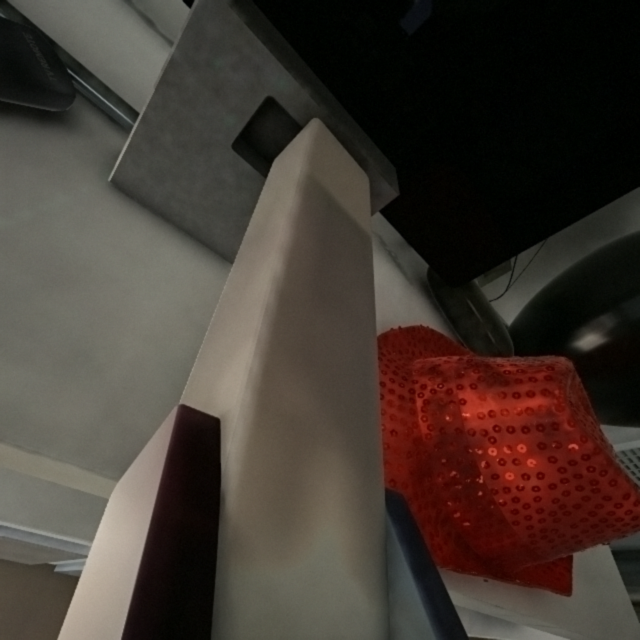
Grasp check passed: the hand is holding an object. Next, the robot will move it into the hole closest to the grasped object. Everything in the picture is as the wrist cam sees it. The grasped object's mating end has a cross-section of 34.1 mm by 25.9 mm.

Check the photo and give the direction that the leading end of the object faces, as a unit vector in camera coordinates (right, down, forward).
[0.08, -0.73, 0.67]
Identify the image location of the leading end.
(322, 168)
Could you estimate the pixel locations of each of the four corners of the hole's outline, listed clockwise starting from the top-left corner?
(268, 92), (335, 162), (293, 203), (229, 147)
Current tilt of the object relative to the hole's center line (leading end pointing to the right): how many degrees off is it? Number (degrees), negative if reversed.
1
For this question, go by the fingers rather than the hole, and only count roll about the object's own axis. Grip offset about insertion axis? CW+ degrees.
+6°
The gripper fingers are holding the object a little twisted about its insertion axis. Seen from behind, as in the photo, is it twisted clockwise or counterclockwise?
Clockwise
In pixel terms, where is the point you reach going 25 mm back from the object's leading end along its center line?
(317, 196)
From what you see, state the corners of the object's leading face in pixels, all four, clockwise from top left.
(317, 114), (369, 176), (326, 212), (274, 160)
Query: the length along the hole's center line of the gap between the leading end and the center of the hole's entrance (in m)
0.002
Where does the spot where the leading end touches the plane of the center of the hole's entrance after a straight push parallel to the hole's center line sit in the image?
(322, 166)
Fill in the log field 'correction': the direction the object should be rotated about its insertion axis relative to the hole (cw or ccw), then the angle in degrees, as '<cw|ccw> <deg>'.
ccw 2
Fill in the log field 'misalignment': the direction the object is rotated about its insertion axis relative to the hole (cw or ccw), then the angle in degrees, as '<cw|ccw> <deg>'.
cw 2
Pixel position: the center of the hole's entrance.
(282, 154)
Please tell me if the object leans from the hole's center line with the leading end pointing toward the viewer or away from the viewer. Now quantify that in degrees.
1° away
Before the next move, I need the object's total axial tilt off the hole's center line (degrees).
1
